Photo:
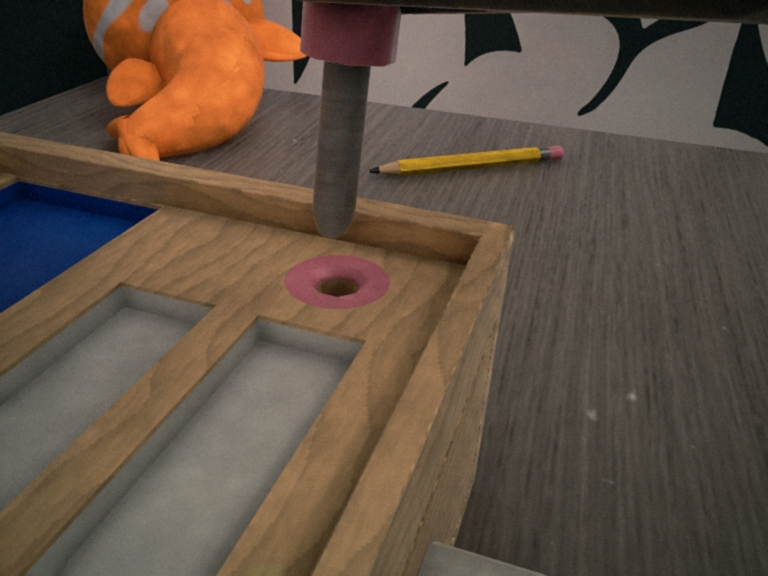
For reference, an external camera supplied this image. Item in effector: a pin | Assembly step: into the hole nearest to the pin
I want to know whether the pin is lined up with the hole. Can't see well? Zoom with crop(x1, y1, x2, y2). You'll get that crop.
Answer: crop(170, 60, 490, 380)
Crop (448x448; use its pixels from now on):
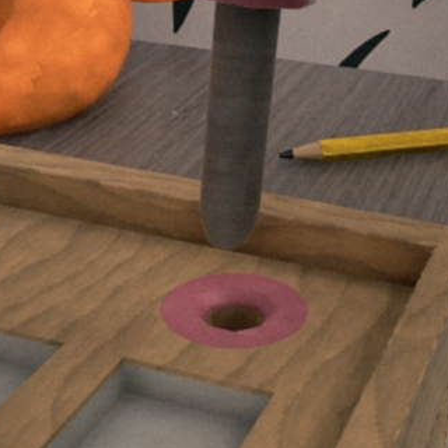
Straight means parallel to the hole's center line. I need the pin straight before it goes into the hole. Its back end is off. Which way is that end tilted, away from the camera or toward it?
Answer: Away from the camera.
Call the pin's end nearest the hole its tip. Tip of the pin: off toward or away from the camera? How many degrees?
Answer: Toward, 4.9°
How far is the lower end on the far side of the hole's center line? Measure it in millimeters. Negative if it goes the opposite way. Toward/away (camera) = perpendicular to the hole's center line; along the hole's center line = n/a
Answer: -7
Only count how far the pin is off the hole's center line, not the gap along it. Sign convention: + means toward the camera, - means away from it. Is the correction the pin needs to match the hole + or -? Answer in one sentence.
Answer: The correction is -.
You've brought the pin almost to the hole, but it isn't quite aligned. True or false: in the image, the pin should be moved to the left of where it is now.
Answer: False
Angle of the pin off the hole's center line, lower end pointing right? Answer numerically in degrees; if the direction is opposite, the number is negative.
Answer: -4.5
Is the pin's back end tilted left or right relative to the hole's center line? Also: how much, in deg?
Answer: right, 4.5°
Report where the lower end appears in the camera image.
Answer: (226, 242)
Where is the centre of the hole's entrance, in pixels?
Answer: (234, 308)
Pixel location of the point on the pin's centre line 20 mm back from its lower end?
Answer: (240, 95)
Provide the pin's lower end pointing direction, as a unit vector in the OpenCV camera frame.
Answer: [-0.12, 0.89, 0.43]
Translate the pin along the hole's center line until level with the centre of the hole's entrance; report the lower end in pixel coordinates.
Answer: (225, 334)
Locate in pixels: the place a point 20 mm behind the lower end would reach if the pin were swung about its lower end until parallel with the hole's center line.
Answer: (227, 98)
